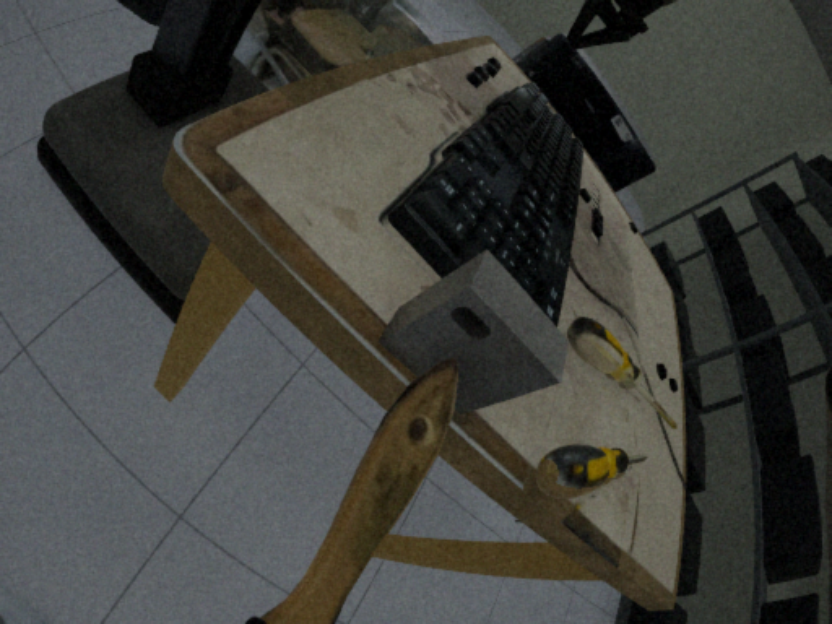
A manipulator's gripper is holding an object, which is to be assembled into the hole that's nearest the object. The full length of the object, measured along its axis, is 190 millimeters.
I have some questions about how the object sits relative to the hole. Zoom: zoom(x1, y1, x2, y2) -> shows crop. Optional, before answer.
zoom(300, 210, 550, 460)
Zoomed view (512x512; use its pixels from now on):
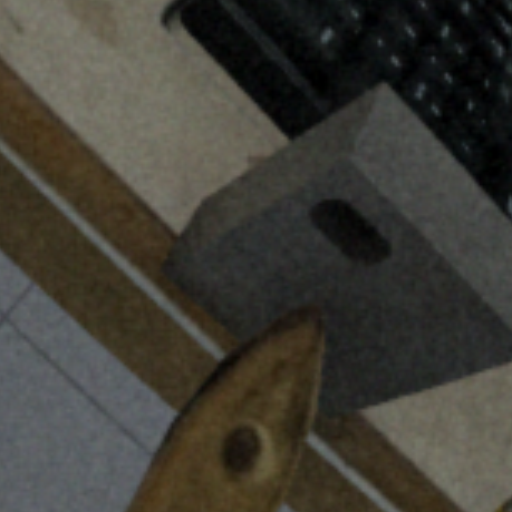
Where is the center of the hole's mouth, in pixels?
x=350, y=232
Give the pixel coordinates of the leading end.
x=312, y=308
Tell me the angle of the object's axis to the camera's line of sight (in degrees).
55 degrees
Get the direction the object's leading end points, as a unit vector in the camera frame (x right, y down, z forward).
[0.42, -0.66, 0.62]
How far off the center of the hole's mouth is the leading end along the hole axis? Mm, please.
11.7 mm
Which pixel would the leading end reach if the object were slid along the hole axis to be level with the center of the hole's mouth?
x=331, y=264
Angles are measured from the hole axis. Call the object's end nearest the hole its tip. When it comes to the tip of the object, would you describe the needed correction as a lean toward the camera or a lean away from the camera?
Away
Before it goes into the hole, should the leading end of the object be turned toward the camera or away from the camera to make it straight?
away
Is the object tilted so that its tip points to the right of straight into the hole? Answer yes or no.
yes
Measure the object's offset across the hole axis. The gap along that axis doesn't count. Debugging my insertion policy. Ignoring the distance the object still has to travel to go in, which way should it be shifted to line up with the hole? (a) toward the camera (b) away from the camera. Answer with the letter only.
a
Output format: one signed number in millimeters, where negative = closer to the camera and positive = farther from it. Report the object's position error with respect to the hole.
10.2
